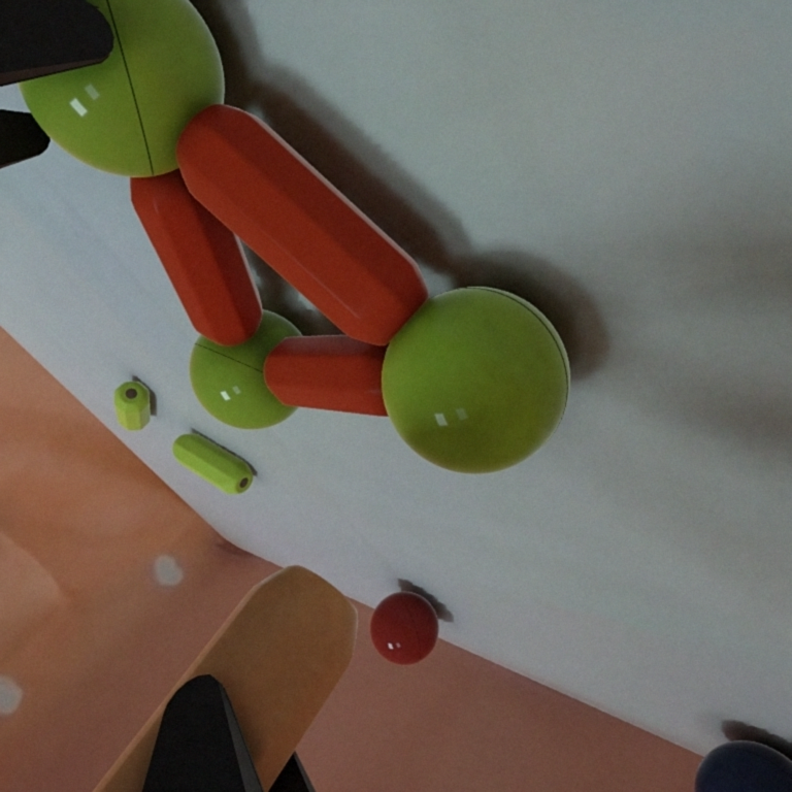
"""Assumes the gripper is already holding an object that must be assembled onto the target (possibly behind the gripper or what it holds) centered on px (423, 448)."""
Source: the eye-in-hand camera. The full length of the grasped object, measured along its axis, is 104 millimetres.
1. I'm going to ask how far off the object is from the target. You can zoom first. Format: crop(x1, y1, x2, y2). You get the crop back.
crop(260, 320, 580, 640)
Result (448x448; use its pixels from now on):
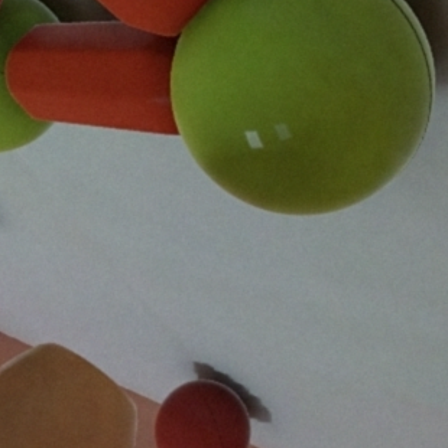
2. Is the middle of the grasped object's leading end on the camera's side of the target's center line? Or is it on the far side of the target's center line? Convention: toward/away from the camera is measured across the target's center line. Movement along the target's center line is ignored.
far side
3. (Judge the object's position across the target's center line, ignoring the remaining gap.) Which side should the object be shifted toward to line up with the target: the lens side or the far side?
the lens side
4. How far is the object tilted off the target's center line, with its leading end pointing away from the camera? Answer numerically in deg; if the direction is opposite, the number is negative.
1.4
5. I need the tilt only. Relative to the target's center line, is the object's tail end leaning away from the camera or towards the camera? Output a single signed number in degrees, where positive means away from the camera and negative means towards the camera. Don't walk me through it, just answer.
-1.4
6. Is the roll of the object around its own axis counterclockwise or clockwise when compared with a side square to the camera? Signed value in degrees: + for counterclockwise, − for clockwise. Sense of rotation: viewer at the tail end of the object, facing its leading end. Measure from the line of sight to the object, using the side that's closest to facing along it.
-12.8
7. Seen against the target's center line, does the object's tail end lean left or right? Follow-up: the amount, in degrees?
1.3° right
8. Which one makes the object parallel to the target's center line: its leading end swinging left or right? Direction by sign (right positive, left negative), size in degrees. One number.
1.3
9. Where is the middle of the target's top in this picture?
(229, 179)
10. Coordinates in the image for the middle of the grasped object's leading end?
(218, 198)
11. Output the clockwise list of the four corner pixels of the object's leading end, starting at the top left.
(129, 164), (188, 121), (321, 237), (243, 262)
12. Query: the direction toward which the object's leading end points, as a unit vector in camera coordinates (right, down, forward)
[0.54, -0.69, 0.48]
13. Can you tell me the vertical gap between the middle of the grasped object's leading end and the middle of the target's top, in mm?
2
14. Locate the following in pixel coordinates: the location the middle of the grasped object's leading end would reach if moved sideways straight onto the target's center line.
(219, 192)
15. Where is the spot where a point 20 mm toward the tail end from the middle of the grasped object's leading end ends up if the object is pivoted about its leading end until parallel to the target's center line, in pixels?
(122, 326)
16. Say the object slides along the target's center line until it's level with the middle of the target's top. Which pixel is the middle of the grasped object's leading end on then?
(228, 185)
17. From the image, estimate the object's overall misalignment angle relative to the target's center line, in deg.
1.9
